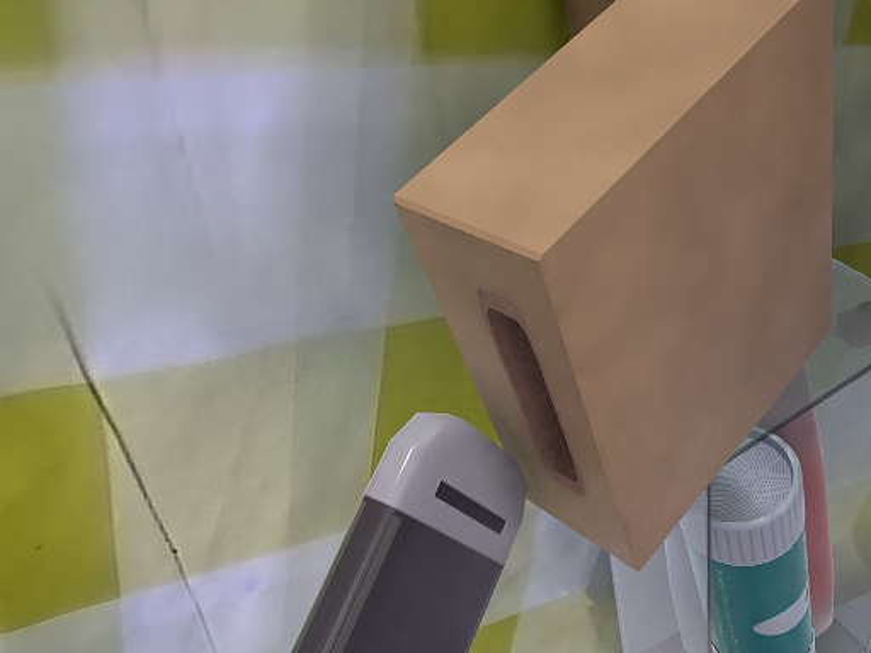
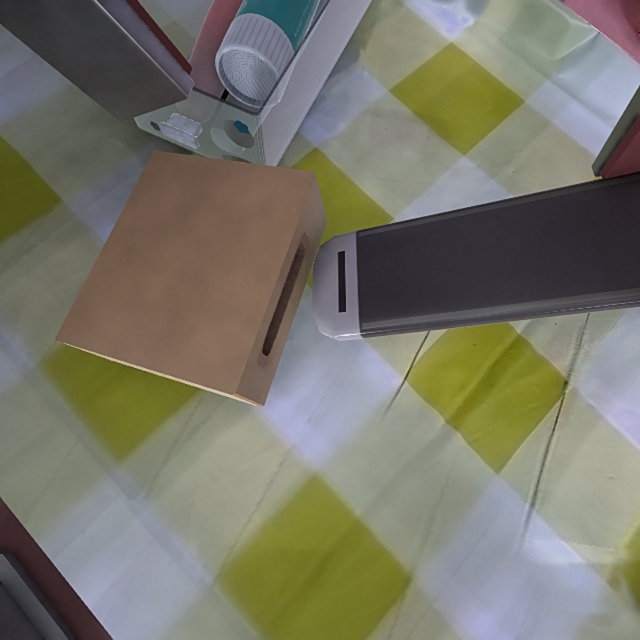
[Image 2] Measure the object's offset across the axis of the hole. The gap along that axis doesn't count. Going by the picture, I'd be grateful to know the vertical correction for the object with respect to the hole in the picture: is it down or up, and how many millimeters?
Down, 4.2 mm

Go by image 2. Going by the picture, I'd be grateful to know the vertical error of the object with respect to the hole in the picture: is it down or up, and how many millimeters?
Up, 4.2 mm

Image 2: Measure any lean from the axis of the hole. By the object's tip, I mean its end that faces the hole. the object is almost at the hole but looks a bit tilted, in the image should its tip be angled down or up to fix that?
its tip should be angled up.

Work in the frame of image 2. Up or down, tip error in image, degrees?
Down 20°

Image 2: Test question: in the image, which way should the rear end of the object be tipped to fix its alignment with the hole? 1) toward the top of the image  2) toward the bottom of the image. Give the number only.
2

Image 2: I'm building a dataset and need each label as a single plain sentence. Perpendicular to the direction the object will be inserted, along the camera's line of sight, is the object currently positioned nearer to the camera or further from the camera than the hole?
It is positioned further from the camera.

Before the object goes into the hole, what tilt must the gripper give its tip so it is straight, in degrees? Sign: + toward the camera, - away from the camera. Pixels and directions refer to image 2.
+5°

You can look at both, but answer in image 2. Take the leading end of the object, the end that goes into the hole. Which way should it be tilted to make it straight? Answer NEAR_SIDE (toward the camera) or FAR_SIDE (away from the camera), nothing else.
NEAR_SIDE

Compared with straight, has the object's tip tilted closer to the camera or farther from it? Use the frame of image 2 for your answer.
Farther from the camera.
